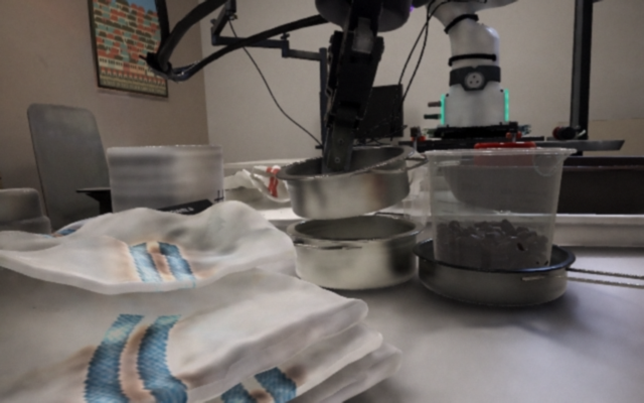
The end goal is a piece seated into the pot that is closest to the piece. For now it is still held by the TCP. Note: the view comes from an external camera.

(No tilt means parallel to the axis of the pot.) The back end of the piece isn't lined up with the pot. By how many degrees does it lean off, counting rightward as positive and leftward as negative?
-9°
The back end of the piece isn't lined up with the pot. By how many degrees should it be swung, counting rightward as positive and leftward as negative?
+9°
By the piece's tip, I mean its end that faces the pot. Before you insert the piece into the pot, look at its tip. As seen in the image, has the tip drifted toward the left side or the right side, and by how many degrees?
The right side, 9 degrees
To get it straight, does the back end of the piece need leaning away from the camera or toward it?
Away from the camera
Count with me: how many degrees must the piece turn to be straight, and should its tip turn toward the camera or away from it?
7 degrees, toward the camera.
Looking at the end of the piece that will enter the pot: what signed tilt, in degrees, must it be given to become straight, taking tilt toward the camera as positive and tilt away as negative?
7°
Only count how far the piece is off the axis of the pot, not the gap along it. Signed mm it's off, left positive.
2.2 mm
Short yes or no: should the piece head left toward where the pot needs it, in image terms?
No
